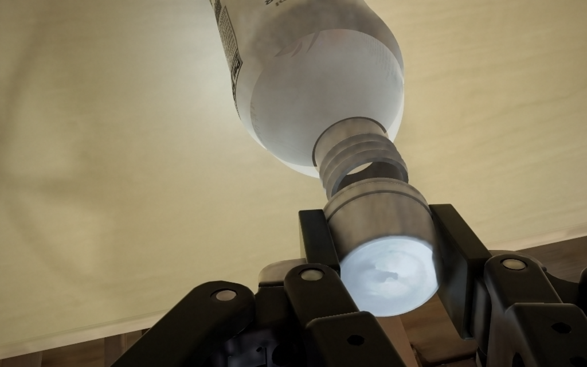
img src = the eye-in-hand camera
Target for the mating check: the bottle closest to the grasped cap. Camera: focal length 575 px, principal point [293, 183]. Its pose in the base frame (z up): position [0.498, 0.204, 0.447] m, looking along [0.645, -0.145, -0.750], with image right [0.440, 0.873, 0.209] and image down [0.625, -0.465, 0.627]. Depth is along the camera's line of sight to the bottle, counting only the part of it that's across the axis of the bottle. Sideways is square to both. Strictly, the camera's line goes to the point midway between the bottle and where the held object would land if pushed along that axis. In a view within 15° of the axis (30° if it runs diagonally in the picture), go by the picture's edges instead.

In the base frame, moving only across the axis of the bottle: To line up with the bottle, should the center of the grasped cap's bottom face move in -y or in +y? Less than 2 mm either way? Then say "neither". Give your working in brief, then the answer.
Move right ≈ 3.3 mm, along [0.06, 1.00, 0.00]
Move away from the camera ≈ 0.5 mm, along [1.00, -0.06, 0.00]
y: 3.3 × 1.0 + 0.5 × -0.06 = 3.3 mm
So: +y
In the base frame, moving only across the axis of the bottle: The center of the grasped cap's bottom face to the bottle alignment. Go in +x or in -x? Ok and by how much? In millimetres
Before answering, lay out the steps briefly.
Move right ≈ 3.3 mm, along [0.06, 1.00, 0.00]
Move away from the camera ≈ 0.5 mm, along [1.00, -0.06, 0.00]
x: 3.3 × 0.06 + 0.5 × 1.0 = 0.7 mm
So: +x, 0.7 mm
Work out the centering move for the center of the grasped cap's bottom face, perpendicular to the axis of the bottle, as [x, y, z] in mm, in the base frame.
[0.7, 3.2, 0.0]
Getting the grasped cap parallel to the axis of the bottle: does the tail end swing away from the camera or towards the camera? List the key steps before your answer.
Leading end at [374, 223]
20 mm back along its center line: [387, 270]
If it were straight, that would be at [397, 274]
The difference has a component of 7.2 px towards the camera
At about 2.32 px/mm, that's 7.2 / 2.32 = 3.1 mm
Its tail end leans asin(3.1 / 20) = 9° that way, so its leading end points away from the camera
So: away
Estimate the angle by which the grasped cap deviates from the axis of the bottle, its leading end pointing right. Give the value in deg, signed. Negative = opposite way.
6
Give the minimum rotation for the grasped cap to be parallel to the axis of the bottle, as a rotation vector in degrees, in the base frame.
[-5, 9, 0]
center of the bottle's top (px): [370, 189]
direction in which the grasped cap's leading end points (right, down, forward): [-0.05, -0.56, 0.83]
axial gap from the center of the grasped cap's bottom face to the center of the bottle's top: 13.9 mm
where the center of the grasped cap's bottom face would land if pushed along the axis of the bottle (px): [360, 193]
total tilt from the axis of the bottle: 11°
